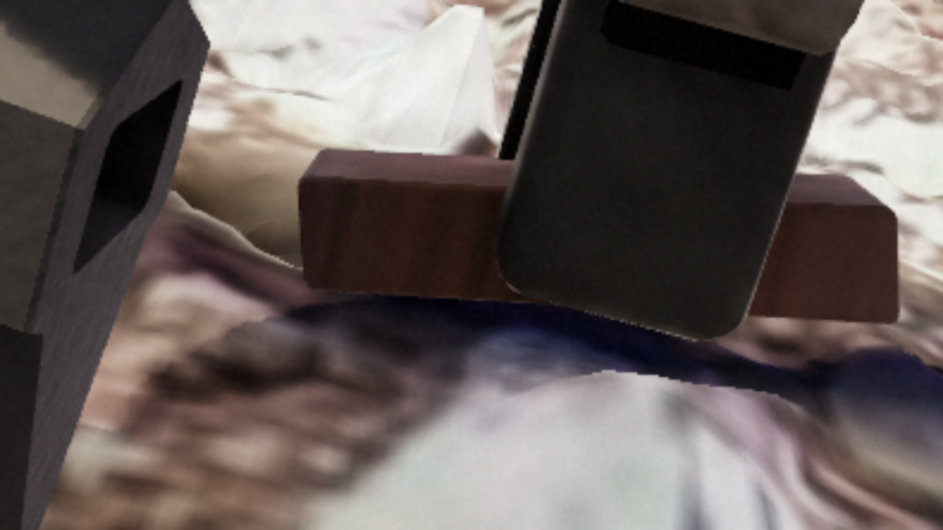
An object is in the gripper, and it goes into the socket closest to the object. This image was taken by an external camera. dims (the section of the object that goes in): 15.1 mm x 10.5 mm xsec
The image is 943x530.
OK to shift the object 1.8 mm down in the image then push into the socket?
No. Swing the object's rear end 17 degrees down in the image and 5 degrees away from the camera, pivoting on its leading end. Roll it 7 degrees counterclockwise, as seen from its rear end. Then make that move, and guide it straight in.
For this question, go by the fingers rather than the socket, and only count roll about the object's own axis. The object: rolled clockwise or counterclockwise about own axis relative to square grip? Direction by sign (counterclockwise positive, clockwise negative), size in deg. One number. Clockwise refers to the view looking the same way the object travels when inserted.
-5
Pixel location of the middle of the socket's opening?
(131, 171)
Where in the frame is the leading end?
(304, 213)
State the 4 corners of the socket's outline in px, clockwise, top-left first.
(109, 130), (185, 76), (148, 205), (70, 279)
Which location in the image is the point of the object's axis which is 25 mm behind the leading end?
(574, 225)
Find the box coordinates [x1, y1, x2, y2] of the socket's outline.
[70, 76, 185, 279]
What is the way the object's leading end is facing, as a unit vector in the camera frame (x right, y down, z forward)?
[-1.00, -0.04, 0.07]
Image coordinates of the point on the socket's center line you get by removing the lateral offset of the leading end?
(297, 232)
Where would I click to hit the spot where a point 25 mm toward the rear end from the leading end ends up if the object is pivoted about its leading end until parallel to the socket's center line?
(558, 306)
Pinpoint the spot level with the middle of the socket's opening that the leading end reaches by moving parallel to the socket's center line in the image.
(138, 153)
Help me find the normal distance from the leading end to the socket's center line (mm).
1.8
